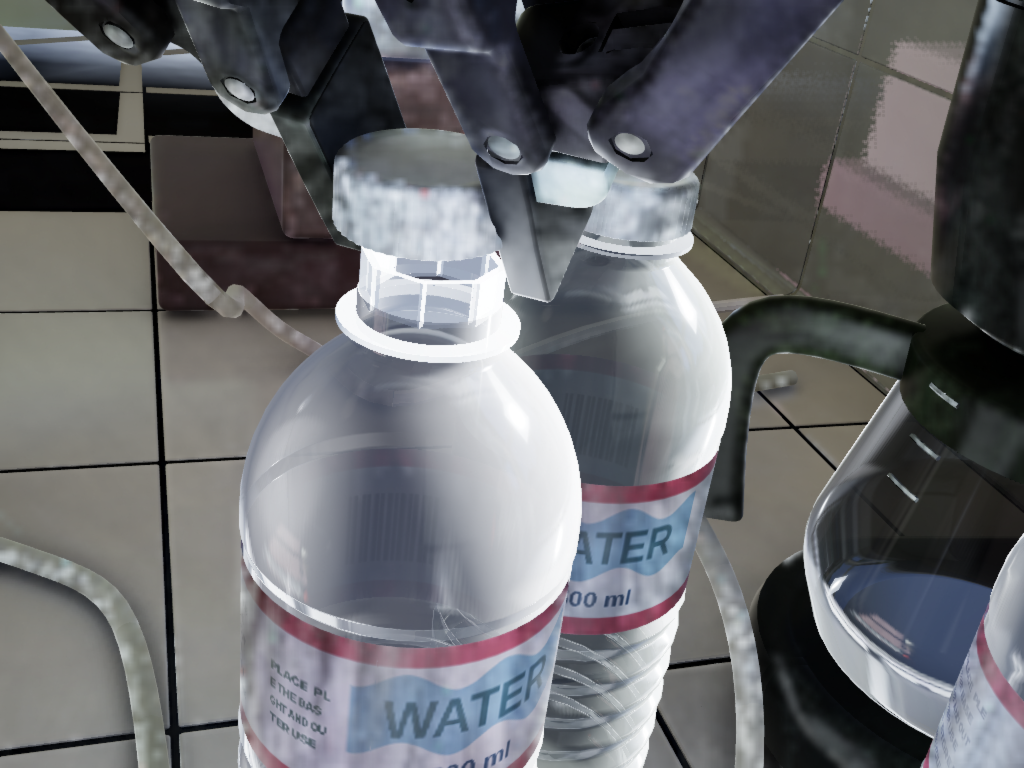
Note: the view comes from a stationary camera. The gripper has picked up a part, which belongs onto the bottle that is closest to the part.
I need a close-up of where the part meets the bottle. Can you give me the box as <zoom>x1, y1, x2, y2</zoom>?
<zoom>280, 10, 620, 350</zoom>
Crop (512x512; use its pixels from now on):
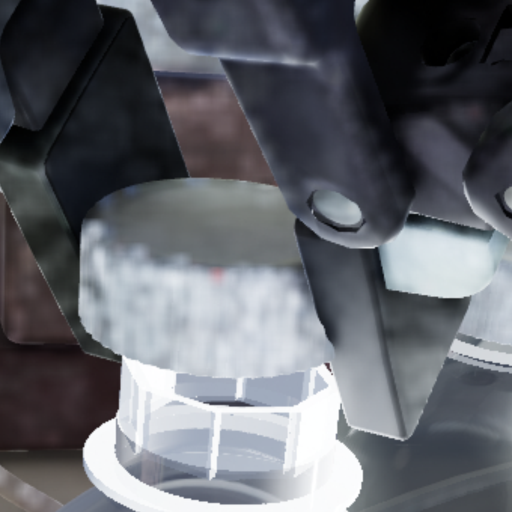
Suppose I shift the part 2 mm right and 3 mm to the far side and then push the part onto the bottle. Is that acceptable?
Not yet. Tilt the part's upper end 3.1° to the far side, pivoting on its leading end. Then make that move, and slide it straight on.
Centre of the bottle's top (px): (232, 371)
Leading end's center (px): (219, 321)
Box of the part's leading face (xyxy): [78, 269, 356, 380]
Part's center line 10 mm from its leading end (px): (224, 232)
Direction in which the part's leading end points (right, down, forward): [-0.10, 0.85, 0.51]
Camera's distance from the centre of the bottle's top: 18.6 cm
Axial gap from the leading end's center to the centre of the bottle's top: 7 mm
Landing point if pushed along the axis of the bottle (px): (214, 380)
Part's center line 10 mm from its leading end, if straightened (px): (227, 230)
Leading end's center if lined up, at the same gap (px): (237, 312)
